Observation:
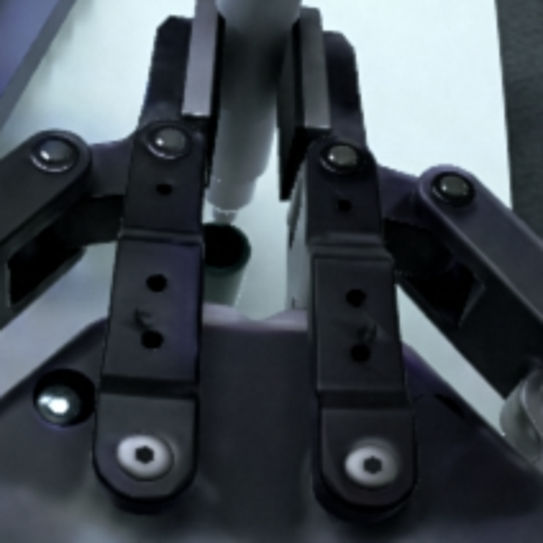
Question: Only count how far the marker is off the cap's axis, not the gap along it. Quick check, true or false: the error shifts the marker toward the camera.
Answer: False
